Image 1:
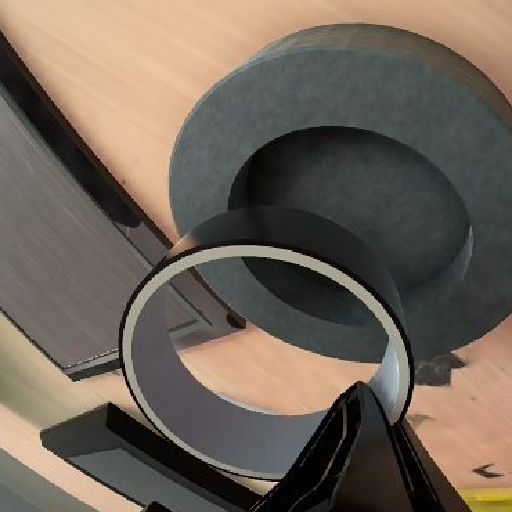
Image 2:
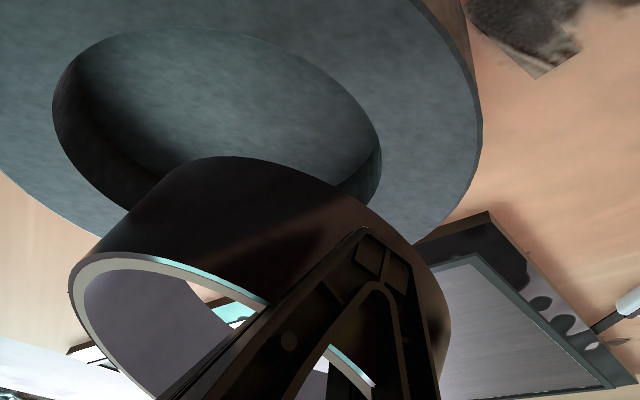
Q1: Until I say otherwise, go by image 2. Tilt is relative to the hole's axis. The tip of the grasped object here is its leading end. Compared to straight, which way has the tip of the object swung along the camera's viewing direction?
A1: Away from the camera
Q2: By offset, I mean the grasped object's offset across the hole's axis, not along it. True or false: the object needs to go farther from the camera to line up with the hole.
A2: False
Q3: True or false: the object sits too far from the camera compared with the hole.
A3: True
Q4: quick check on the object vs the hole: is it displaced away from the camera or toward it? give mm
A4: away from the camera, 12.6 mm
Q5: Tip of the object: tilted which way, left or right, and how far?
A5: 21.0° to the right
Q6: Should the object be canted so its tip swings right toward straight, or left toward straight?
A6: Left
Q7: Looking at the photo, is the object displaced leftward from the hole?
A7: No
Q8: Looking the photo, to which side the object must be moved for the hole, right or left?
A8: Left
